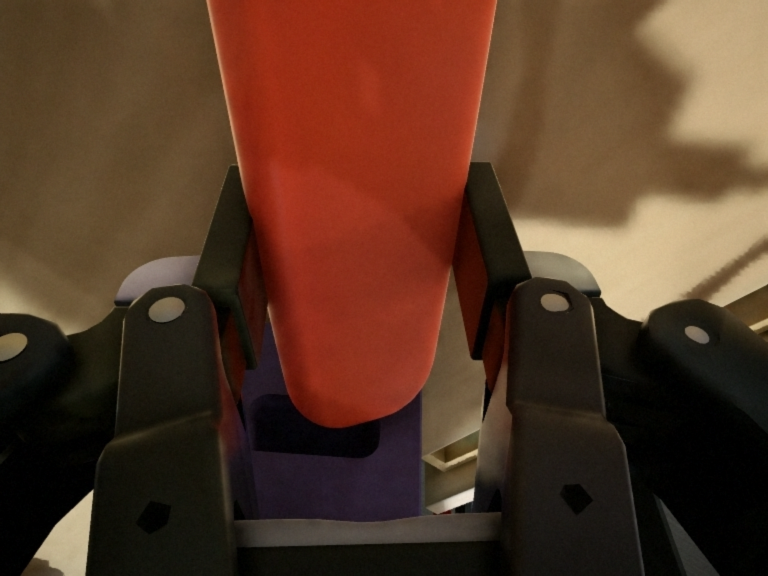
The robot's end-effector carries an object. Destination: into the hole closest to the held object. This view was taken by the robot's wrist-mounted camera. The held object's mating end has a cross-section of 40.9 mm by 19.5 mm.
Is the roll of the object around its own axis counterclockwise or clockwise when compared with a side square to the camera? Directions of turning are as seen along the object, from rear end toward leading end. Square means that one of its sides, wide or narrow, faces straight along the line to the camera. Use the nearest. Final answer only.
counterclockwise
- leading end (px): (359, 400)
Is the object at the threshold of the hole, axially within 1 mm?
no
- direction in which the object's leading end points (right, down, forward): [-0.03, 0.74, 0.67]
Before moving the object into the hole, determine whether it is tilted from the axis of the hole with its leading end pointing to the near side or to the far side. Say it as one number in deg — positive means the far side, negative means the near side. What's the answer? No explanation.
0
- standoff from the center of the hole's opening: 12 mm
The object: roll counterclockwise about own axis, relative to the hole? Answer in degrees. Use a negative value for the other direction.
23
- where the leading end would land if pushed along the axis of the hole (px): (359, 423)
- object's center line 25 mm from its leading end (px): (358, 343)
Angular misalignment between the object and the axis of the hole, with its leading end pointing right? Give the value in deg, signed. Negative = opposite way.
0
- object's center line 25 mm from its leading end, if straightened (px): (358, 342)
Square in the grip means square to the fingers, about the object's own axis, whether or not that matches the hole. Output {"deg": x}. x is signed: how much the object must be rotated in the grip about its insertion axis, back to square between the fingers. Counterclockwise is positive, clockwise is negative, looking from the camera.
{"deg": -16}
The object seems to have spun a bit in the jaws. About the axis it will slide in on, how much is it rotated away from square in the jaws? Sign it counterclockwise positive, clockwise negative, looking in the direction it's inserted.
16°
